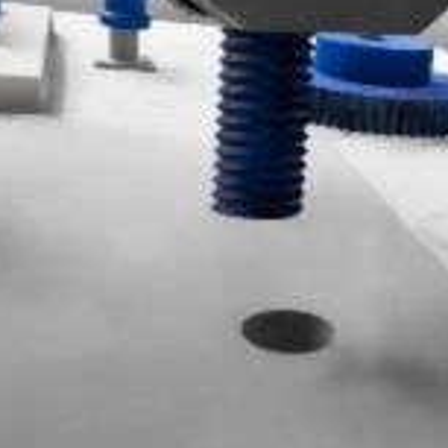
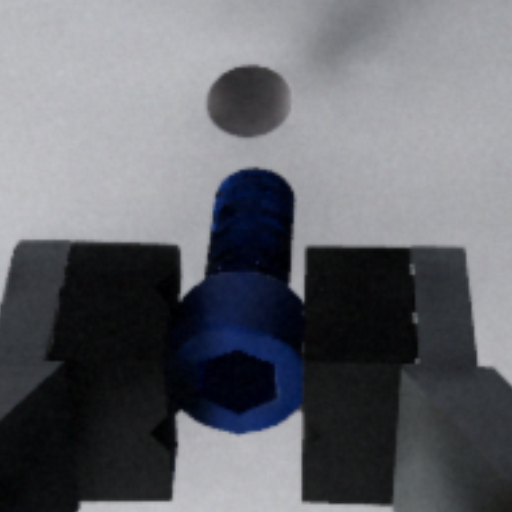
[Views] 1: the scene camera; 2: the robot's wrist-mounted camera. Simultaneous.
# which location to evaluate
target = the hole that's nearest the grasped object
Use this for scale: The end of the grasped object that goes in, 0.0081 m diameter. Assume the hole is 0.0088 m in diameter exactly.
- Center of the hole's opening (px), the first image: (290, 329)
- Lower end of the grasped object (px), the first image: (257, 210)
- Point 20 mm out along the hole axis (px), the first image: (307, 126)
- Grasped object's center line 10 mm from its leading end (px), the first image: (264, 98)
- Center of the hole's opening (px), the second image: (250, 102)
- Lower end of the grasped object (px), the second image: (255, 197)
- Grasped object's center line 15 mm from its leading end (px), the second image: (246, 288)
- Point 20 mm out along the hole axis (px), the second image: (264, 214)
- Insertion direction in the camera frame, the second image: [-0.11, -0.57, 0.82]
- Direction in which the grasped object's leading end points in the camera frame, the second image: [0.01, -0.55, 0.83]
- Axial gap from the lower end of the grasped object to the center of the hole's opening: 12 mm
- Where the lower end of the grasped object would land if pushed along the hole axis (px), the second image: (247, 132)
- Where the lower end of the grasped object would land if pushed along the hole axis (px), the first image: (249, 329)
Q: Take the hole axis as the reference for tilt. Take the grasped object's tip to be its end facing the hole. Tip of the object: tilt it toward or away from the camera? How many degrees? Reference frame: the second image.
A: Toward, 2°
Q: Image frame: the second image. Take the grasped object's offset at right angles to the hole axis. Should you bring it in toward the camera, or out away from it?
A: In toward the camera
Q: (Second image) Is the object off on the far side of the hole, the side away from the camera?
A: Yes
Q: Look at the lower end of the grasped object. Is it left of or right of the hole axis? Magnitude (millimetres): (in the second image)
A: 1 mm left
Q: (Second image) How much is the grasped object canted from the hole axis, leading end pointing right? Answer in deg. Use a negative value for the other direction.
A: 7
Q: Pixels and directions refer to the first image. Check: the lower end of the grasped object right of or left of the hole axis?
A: Left
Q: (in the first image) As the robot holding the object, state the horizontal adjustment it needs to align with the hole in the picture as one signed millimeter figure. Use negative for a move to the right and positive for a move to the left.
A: -4 mm
